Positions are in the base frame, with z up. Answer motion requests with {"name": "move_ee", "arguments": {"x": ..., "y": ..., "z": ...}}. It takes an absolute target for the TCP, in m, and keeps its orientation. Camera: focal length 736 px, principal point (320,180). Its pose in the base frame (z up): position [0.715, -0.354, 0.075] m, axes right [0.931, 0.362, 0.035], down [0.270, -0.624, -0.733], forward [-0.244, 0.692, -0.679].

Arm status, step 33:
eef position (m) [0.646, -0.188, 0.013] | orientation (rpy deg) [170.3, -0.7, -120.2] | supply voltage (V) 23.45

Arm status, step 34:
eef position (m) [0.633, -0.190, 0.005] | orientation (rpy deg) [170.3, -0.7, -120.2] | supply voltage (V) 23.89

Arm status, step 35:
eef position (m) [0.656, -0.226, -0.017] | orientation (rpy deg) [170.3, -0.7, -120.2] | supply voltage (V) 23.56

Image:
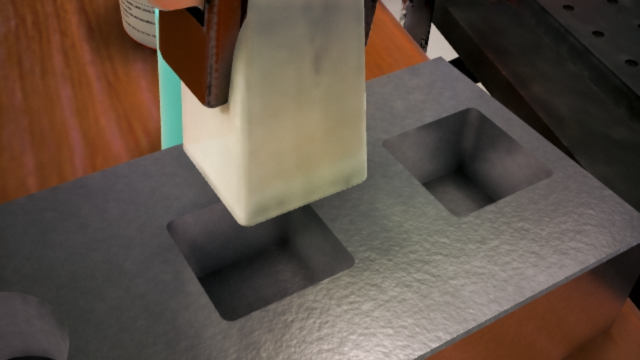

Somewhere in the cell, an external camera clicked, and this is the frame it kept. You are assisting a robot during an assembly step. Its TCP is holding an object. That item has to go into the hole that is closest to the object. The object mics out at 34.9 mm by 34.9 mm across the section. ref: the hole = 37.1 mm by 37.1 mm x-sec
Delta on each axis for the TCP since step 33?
[0.010, -0.038, -0.030]
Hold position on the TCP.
{"name": "move_ee", "arguments": {"x": 0.656, "y": -0.226, "z": -0.017}}
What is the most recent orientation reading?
[170.3, -0.7, -120.2]
